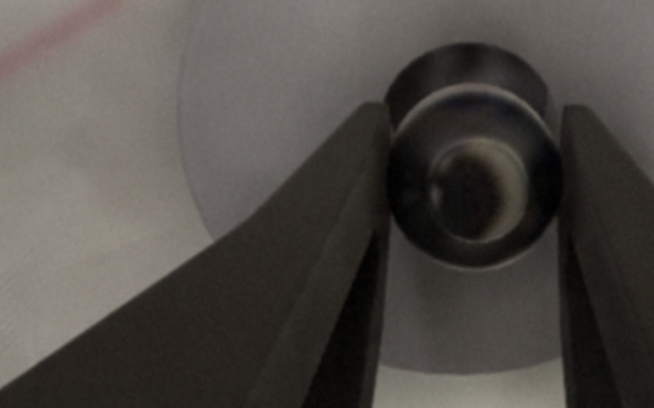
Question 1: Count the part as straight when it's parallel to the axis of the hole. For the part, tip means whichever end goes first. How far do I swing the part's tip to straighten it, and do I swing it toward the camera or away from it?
19°, toward the camera
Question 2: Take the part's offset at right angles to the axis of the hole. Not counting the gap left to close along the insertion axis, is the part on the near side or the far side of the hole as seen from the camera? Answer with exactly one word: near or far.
far
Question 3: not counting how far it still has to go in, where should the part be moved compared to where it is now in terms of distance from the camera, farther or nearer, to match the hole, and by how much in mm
nearer, 3.7 mm
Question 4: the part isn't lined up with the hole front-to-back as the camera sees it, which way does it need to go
forward, toward the camera
